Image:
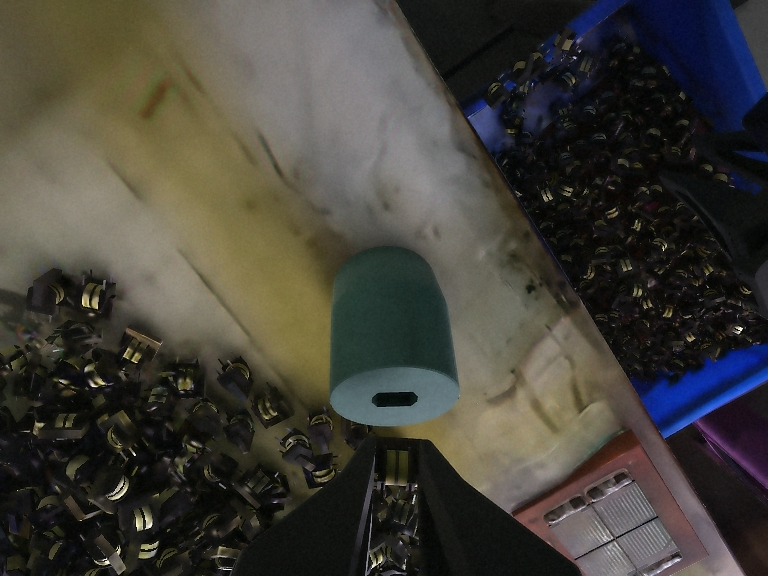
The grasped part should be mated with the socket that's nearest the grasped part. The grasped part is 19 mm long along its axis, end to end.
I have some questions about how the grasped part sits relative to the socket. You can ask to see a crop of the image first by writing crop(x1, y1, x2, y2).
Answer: crop(260, 330, 480, 550)
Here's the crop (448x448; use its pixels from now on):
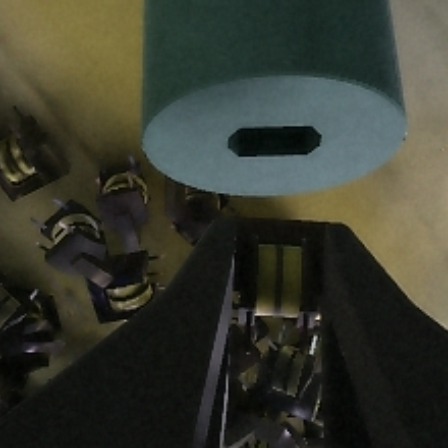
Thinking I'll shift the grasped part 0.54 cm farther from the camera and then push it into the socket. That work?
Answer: Not yet. Swing the grasped part's tail end 5 degrees right and 4 degrees closer to the camera, pivoting on its leading end. Then make that move, and guide it straight in.
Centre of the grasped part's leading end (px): (279, 222)
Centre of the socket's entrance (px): (274, 141)
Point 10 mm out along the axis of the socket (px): (277, 197)
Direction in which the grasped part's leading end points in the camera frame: [0.05, -0.83, 0.56]
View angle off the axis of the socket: 64 degrees
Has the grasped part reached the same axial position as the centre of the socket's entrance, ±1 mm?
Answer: No
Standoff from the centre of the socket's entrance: 1.65 cm
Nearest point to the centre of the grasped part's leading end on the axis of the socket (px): (280, 236)
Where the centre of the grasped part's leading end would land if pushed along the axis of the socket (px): (273, 126)
